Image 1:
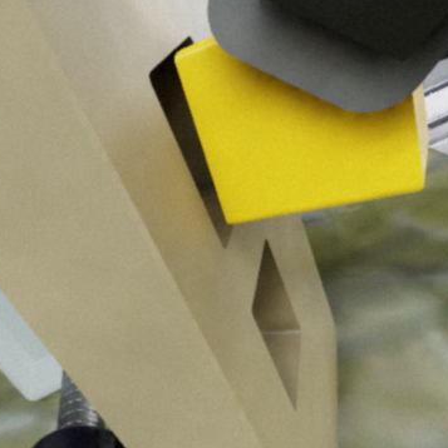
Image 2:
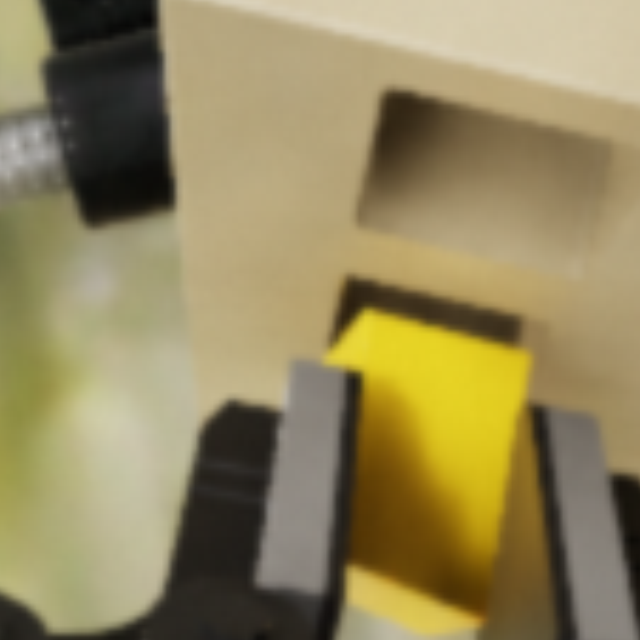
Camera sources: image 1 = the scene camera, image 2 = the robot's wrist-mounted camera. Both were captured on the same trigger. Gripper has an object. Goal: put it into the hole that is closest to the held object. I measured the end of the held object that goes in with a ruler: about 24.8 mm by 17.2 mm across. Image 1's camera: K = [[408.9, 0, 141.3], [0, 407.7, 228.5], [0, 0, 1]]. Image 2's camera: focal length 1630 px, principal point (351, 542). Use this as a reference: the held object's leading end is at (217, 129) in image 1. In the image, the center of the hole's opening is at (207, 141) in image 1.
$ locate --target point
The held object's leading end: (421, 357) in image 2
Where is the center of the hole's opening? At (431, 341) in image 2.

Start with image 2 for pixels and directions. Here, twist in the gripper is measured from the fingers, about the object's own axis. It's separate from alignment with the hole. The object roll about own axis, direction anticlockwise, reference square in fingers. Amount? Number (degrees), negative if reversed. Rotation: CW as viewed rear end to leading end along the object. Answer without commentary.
-5

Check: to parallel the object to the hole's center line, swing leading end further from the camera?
yes

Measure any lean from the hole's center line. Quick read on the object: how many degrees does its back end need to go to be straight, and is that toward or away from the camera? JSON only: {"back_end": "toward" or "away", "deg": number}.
{"back_end": "toward", "deg": 2}

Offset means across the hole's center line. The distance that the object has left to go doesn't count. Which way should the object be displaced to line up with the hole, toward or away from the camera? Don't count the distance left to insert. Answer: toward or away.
away

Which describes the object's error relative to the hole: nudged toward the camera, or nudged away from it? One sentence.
It's nudged toward the camera.

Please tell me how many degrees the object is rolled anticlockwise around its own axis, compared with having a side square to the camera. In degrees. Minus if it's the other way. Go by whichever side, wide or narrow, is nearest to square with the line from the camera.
-11

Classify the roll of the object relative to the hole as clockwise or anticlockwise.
clockwise
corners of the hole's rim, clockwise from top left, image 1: (147, 74), (190, 34), (246, 183), (225, 252)
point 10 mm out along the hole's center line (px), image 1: (271, 122)
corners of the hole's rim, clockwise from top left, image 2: (343, 274), (555, 324), (506, 398), (326, 355)
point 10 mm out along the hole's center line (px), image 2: (411, 432)
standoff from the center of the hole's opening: 2.4 mm
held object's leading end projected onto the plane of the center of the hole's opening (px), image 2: (426, 335)
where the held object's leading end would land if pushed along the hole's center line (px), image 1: (202, 134)
